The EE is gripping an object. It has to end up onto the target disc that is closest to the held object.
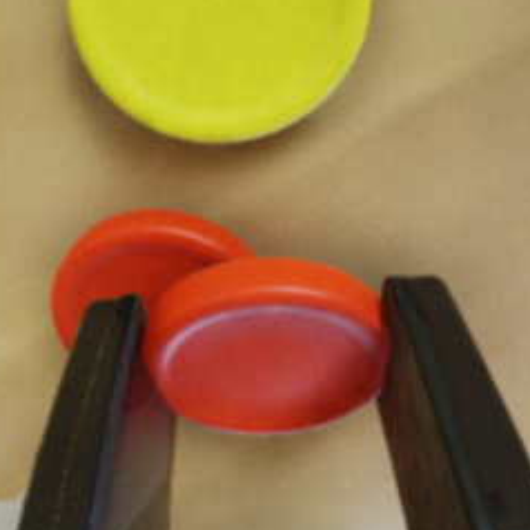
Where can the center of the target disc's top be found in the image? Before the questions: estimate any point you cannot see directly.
(159, 329)

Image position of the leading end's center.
(267, 343)

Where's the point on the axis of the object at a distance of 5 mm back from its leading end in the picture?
(269, 375)

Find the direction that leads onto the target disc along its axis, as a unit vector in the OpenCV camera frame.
[-0.07, -0.45, 0.89]

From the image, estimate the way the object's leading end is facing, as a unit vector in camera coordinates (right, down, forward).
[-0.07, -0.61, 0.79]

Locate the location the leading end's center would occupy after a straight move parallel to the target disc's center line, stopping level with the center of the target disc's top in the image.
(266, 327)

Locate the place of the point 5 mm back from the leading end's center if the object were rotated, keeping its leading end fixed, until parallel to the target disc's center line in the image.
(268, 370)

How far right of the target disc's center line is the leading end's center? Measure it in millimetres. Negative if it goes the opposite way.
14

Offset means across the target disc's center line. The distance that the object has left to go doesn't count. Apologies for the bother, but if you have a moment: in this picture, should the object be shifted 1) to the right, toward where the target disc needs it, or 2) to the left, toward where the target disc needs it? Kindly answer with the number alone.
2

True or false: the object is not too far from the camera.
True

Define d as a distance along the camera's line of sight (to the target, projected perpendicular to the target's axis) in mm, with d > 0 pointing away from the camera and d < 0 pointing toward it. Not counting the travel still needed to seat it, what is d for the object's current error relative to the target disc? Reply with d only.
-2

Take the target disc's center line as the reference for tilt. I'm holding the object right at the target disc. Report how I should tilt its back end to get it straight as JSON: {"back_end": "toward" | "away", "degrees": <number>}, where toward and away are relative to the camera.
{"back_end": "toward", "degrees": 10.5}
